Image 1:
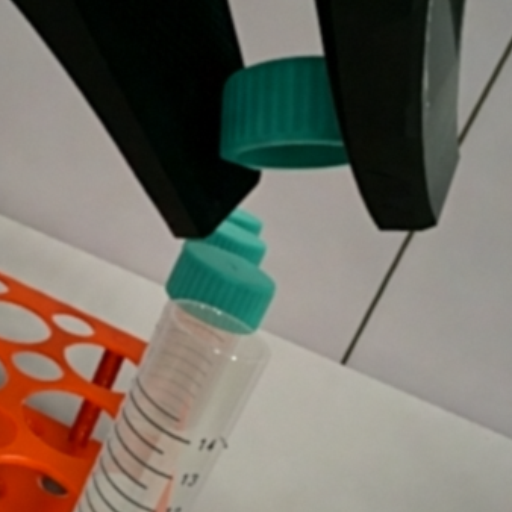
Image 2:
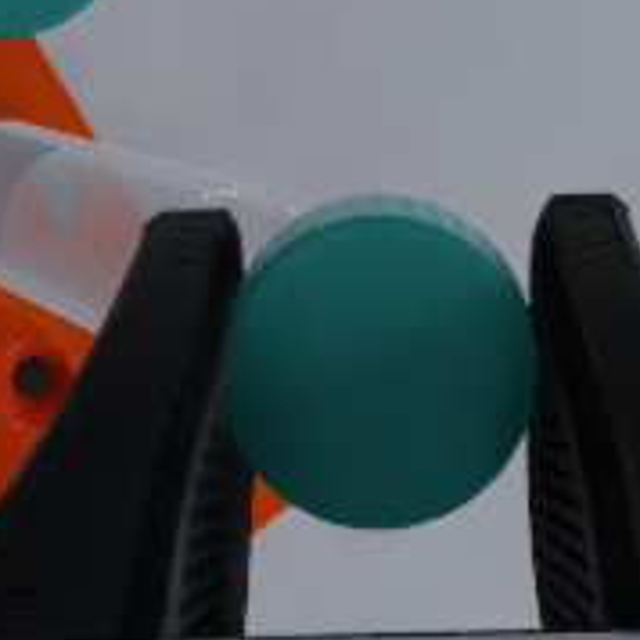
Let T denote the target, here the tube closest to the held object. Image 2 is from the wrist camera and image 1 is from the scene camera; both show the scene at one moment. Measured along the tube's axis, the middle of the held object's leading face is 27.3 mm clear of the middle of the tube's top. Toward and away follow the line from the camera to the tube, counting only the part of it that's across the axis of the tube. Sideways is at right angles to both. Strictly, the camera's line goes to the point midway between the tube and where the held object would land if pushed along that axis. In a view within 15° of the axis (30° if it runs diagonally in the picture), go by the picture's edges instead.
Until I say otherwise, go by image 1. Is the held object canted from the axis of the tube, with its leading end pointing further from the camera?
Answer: No

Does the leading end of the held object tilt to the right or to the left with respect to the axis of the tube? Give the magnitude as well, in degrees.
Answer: Right, 23.4 degrees

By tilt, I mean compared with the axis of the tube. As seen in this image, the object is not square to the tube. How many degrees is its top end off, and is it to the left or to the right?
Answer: 23.4 degrees, to the left

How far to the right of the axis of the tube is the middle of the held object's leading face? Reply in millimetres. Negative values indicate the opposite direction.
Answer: 0
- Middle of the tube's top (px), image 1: (218, 328)
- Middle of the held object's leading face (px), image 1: (299, 157)
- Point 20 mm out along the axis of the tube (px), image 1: (276, 206)
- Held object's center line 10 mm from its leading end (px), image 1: (300, 86)
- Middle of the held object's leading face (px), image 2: (379, 345)
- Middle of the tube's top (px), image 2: (230, 285)
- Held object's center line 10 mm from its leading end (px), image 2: (378, 373)
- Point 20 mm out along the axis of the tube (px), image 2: (336, 327)
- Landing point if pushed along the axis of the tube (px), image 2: (229, 284)
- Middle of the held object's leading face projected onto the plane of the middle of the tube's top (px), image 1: (218, 328)

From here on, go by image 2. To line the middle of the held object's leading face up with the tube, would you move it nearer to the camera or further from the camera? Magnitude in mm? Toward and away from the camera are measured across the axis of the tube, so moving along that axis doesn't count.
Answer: 0 mm
